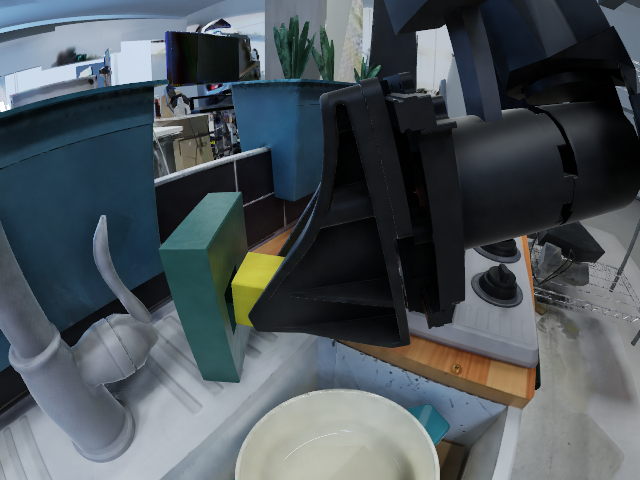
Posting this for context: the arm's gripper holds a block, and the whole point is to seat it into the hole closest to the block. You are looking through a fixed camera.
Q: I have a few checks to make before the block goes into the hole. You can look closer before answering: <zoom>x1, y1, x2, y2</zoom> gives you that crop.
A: <zoom>150, 170, 320, 340</zoom>
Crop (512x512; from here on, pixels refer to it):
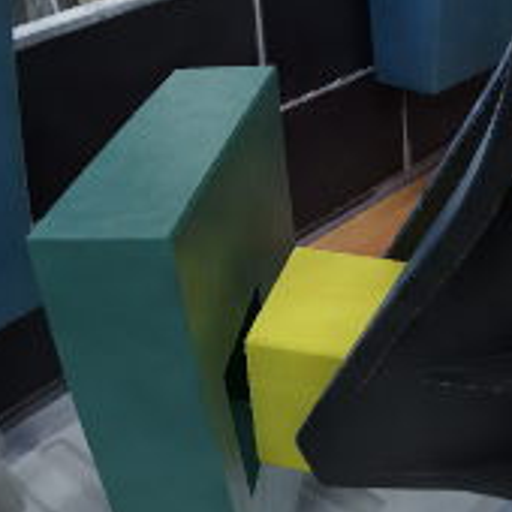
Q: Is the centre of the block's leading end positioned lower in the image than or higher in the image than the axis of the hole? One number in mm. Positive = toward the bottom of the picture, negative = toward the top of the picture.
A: -7
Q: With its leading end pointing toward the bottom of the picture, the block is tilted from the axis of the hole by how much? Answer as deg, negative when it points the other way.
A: -8.7
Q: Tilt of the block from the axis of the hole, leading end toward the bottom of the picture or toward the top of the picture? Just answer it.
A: up
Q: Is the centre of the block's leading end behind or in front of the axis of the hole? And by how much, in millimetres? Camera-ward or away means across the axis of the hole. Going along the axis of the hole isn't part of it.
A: Can't tell exactly from this view: probably between 10 mm in front and 0 mm. A closer look or another angle would help.
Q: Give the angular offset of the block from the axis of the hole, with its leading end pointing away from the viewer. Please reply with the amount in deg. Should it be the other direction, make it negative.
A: 2.6
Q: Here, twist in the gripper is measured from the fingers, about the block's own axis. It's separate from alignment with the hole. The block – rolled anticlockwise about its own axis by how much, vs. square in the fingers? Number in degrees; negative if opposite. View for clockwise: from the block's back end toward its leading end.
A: 0.5
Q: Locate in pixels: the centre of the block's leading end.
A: (275, 353)
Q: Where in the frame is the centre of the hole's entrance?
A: (253, 390)
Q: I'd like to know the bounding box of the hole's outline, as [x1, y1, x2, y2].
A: [223, 283, 277, 499]
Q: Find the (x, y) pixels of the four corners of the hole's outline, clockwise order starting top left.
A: (257, 283), (277, 401), (251, 499), (223, 376)
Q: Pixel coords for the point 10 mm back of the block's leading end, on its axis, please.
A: (327, 362)
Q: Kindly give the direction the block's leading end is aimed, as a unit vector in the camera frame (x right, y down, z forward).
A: [-0.99, -0.13, 0.03]
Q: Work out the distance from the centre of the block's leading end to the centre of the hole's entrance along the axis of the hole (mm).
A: 6 mm
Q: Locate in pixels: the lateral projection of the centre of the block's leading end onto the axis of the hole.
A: (284, 390)
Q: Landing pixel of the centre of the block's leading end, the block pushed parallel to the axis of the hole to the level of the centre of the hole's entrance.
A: (243, 352)
